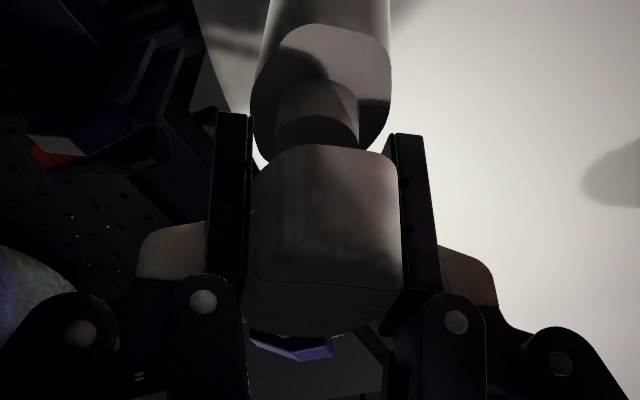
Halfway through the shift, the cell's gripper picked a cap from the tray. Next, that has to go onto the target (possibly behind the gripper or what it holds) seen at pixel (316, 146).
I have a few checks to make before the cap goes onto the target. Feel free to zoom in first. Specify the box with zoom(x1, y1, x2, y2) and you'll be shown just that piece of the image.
zoom(160, 100, 460, 400)
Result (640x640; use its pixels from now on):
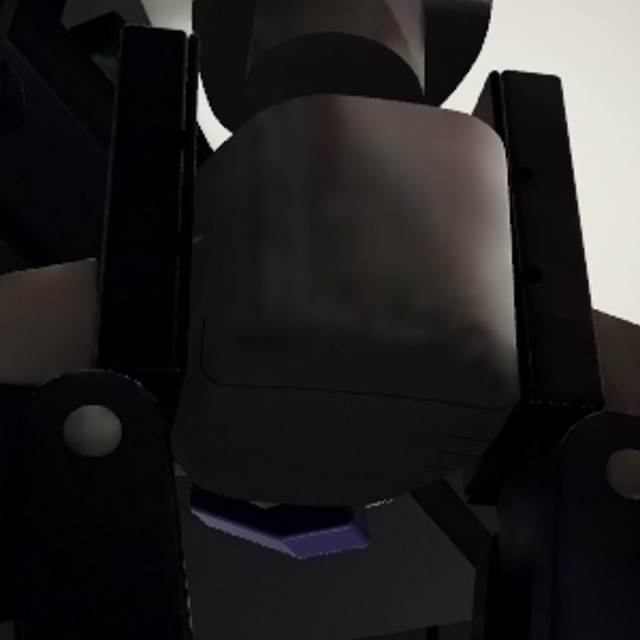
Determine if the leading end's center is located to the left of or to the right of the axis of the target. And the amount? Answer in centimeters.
Right, 0.1 cm
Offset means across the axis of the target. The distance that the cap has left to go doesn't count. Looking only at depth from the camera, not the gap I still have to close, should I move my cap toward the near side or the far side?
Toward the near side.
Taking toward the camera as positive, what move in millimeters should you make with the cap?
3 mm
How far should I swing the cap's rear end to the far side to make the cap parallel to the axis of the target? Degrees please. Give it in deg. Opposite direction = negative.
-10
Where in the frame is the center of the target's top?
[333, 98]
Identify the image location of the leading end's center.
[336, 224]
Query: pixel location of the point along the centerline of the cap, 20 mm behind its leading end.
[335, 422]
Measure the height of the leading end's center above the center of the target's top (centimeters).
1.4 cm
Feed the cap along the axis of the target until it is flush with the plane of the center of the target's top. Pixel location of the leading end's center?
[343, 117]
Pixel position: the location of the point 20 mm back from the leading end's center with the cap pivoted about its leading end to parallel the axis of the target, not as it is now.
[324, 403]
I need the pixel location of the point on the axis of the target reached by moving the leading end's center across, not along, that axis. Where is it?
[326, 206]
